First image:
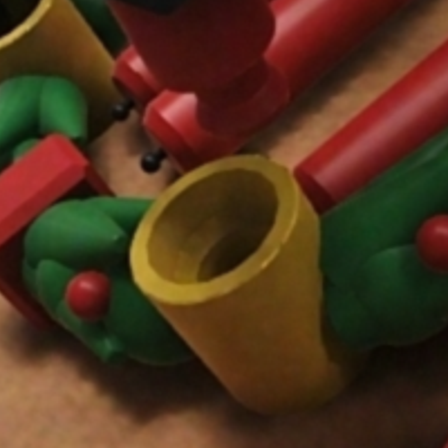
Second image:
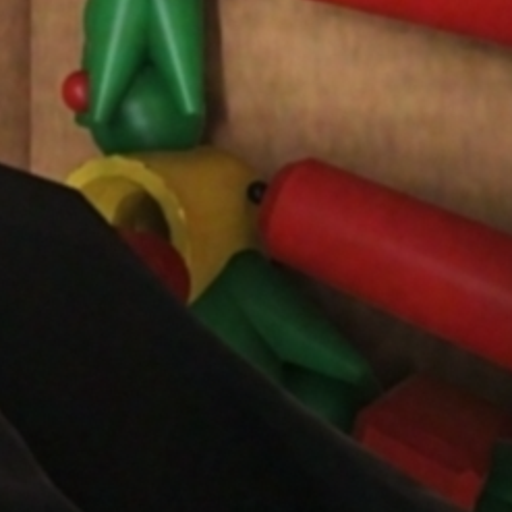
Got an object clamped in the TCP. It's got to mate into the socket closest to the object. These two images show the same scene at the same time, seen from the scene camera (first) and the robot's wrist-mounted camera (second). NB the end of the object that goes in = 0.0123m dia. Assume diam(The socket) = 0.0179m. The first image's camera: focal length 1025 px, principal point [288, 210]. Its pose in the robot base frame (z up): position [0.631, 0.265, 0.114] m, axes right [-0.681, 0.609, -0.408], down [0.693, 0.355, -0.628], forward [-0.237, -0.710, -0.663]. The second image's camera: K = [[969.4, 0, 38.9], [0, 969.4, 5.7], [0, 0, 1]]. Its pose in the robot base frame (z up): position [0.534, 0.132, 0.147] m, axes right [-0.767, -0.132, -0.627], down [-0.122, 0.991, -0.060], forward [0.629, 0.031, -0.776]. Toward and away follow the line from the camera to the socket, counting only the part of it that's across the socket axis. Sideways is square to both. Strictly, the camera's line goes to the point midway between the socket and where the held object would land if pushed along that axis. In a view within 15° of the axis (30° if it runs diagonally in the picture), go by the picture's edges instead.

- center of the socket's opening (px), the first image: [211, 224]
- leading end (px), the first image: [247, 110]
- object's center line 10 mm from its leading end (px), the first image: [213, 47]
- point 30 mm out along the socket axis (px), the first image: [82, 51]
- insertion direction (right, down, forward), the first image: [0.41, 0.63, 0.66]
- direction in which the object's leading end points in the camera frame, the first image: [0.37, 0.67, 0.64]
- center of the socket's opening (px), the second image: [115, 240]
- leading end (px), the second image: [152, 279]
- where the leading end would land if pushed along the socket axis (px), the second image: [188, 268]
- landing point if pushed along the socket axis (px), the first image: [279, 159]

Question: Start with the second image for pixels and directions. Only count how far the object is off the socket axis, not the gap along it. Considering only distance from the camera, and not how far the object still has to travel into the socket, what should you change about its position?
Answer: Move it farther from the camera

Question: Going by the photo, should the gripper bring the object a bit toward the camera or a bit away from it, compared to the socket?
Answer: A bit away from the camera, 10.6 mm.

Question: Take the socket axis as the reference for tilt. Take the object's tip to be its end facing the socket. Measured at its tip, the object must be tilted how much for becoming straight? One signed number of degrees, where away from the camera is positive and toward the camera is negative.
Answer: -4°

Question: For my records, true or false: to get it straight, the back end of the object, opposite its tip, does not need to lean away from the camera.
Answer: False
